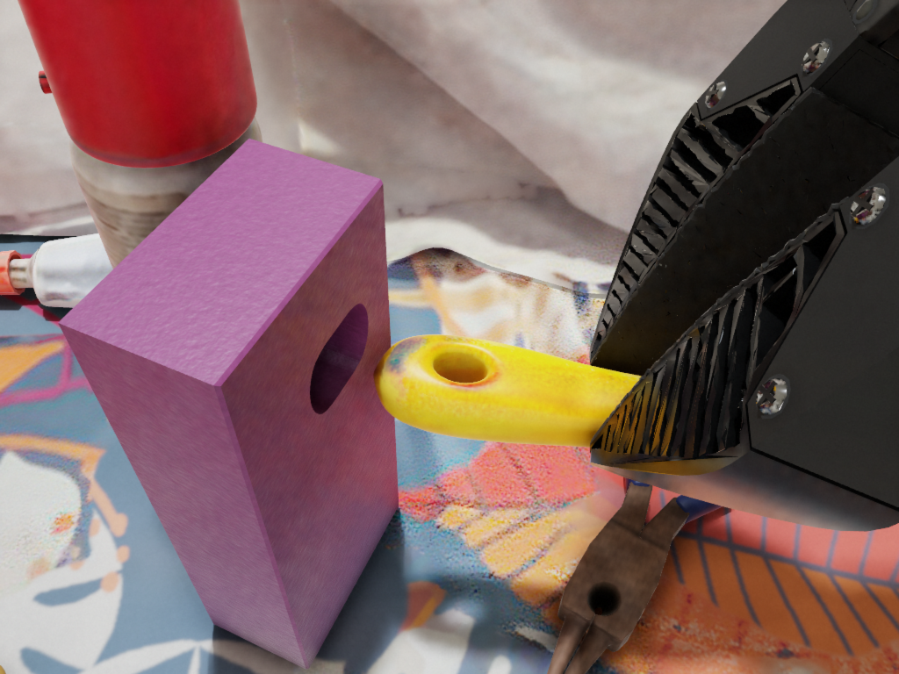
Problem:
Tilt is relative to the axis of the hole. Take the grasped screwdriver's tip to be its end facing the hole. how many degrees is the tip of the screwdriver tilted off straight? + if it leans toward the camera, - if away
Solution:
+14.5°
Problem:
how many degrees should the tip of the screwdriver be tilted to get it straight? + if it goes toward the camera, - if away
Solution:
-14.5°
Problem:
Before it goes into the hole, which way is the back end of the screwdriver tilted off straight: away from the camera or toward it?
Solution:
The back end is tilted 14.5° away from the camera.
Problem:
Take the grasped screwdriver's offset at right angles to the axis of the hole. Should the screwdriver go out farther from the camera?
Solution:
No
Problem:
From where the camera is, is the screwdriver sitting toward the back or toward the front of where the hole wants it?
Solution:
back
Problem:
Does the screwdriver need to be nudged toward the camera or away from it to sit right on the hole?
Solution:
Toward it
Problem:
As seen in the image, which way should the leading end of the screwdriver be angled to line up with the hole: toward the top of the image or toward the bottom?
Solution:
top
